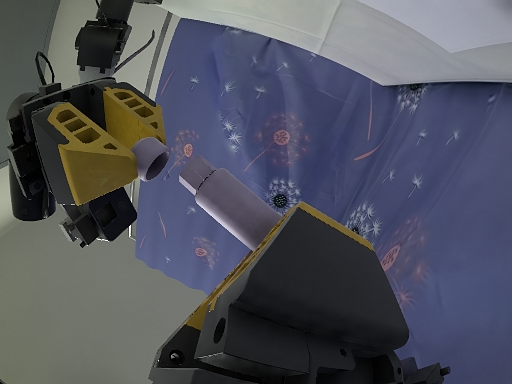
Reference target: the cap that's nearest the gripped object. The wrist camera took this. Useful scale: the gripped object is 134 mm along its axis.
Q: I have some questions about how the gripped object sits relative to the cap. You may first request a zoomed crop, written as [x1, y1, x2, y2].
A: [130, 100, 320, 290]
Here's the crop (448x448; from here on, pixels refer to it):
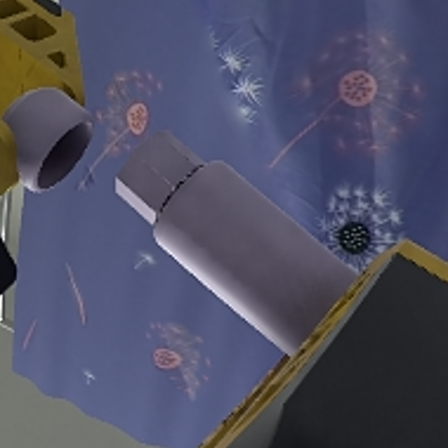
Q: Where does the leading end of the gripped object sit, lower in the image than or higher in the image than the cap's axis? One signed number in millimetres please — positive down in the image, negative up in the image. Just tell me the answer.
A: -9.3
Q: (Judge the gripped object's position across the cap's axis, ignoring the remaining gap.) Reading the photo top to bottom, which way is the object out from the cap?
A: Toward the top
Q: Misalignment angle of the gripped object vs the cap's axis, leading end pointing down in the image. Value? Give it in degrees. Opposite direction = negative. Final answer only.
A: -4
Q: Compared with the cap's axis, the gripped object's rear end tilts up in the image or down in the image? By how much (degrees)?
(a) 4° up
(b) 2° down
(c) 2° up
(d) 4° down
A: d
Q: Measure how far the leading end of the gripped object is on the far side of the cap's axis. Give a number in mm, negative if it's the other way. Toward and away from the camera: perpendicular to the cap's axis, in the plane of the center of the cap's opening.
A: -2.8
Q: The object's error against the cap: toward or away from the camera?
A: Toward
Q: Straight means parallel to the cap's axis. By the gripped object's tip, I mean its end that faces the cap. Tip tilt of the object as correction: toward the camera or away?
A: As correction, the tip should be tilted 5° toward the camera.
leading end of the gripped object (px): (142,161)
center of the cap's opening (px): (65,155)
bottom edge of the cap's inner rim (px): (40,189)
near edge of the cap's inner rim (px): (51,147)
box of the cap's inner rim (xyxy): [36, 121, 92, 189]
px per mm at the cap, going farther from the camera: 1.6
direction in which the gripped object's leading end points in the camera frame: [-0.77, -0.64, 0.06]
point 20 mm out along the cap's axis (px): (133,209)
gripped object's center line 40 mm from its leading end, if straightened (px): (294,276)
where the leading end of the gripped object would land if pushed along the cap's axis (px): (87,119)
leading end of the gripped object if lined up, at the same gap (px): (118,198)
